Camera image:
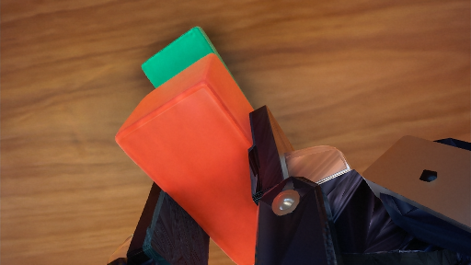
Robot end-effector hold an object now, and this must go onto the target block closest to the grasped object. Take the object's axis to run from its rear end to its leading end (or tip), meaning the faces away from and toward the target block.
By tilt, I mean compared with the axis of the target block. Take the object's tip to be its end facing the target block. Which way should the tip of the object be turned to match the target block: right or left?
Right
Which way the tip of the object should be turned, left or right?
It should be turned to the right.
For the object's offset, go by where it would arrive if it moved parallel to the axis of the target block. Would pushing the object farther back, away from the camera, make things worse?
No
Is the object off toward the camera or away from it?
toward
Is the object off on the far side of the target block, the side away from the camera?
No
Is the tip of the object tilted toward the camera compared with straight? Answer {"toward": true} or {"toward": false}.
{"toward": true}
